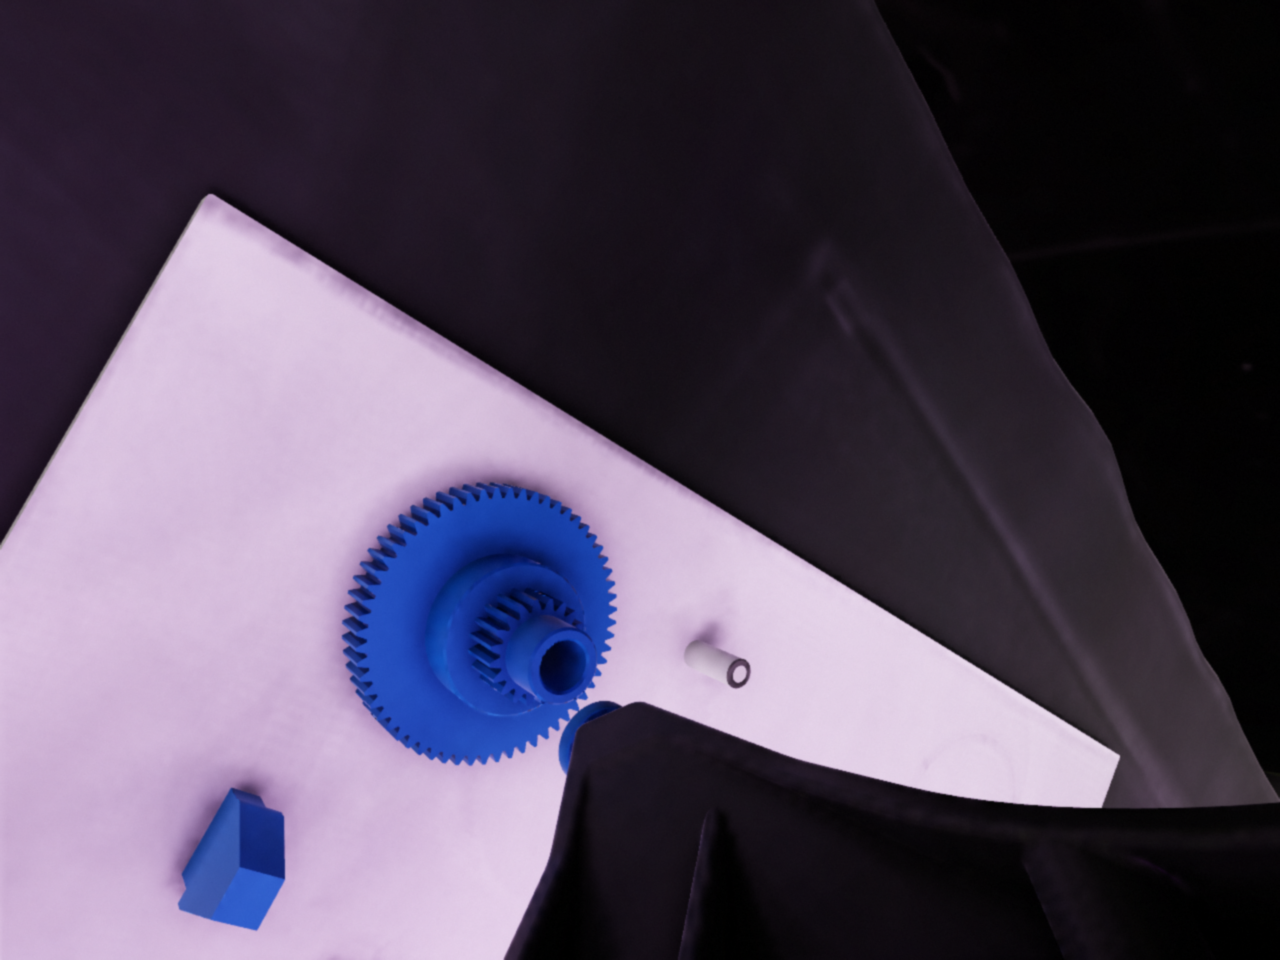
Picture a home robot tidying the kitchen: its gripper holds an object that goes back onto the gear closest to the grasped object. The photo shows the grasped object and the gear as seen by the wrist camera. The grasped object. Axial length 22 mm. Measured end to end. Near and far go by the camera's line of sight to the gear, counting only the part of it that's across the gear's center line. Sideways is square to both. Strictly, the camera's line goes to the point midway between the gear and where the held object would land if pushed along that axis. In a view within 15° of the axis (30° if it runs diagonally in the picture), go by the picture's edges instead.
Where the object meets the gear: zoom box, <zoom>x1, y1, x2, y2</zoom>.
<zoom>450, 550, 720, 820</zoom>
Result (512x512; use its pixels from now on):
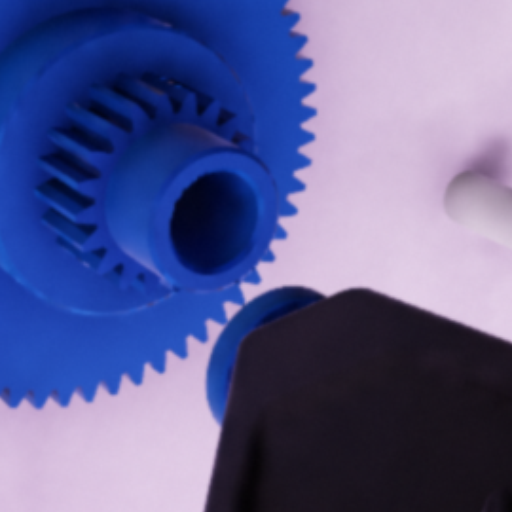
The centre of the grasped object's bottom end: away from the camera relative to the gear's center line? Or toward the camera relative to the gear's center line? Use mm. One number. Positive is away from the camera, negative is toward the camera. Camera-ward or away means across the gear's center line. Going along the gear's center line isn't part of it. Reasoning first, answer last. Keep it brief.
Leading end at x=275, y=363, gear at x=217, y=221
Gap along the axis ≈ 23.4 mm
Pushed straight on, it lands at x=155, y=280
Its miss has a component of 21.0 px toward the camera
Scale that way ≈ 8.28 px/mm
Offset = 21.0 / 8.28 = 2.5 mm
Final answer: -2.5
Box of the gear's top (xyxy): [149, 147, 282, 295]
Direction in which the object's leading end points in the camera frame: [-0.54, -0.14, 0.83]
